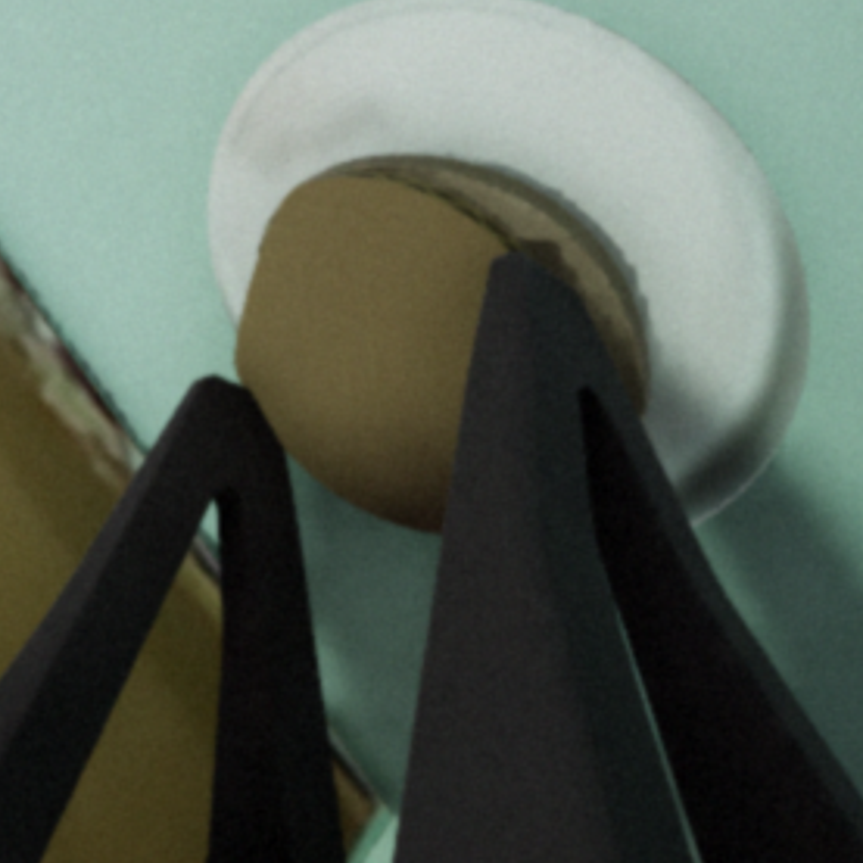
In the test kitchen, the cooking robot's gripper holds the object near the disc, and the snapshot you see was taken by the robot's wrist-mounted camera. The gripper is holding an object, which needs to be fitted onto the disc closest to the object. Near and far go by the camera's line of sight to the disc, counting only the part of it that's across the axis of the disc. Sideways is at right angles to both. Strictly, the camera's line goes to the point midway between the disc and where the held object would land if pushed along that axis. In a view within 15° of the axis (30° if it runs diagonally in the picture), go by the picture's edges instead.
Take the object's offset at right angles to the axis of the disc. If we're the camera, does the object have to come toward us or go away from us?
toward us
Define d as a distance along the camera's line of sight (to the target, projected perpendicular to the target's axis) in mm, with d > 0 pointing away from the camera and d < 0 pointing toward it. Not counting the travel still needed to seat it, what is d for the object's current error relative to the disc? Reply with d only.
3
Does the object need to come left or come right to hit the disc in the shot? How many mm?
Right, 3 mm
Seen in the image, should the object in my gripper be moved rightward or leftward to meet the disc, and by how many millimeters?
Rightward, 3 mm
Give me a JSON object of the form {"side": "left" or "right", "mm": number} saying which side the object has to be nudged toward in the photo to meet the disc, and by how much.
{"side": "right", "mm": 3}
